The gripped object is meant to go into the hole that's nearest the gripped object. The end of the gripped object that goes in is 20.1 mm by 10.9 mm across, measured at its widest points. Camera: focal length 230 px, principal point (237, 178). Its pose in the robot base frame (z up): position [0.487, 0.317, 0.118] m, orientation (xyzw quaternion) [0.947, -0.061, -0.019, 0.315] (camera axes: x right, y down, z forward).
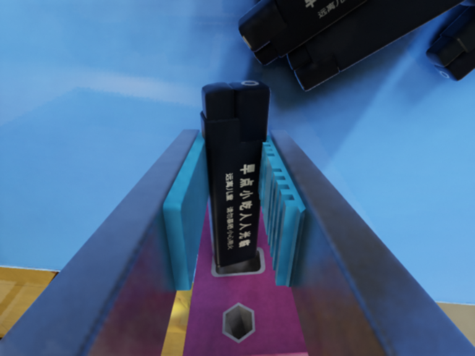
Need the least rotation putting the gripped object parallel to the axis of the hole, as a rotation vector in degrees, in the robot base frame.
[1, 0, 8]
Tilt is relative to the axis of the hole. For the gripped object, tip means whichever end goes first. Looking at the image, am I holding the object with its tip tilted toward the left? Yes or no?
Yes
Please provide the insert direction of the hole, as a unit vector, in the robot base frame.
[0.00, -1.00, 0.00]
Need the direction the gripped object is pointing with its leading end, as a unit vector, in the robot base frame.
[-0.14, -0.99, 0.02]
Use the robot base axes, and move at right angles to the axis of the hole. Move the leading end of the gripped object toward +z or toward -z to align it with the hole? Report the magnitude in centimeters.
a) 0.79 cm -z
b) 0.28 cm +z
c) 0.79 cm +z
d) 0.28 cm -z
b
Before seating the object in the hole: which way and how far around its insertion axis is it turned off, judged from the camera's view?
counterclockwise 16.5°
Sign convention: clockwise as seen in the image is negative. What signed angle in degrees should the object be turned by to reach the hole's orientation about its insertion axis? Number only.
-16.5
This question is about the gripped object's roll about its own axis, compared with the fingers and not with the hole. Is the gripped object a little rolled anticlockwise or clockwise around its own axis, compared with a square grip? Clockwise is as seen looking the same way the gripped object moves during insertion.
anticlockwise
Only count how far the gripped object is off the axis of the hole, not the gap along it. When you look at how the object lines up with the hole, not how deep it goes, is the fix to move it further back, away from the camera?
No
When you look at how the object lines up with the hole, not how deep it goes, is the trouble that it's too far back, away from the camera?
Yes
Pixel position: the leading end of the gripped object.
(234, 254)
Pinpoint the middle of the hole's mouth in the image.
(237, 261)
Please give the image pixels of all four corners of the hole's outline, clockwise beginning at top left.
(216, 252), (259, 248), (261, 271), (215, 274)
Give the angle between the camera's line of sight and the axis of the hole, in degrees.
34.0°
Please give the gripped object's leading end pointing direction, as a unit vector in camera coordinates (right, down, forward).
[-0.01, 0.81, 0.58]
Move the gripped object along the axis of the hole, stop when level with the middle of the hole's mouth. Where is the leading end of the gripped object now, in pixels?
(234, 256)
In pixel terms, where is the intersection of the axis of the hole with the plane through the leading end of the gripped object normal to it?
(237, 259)
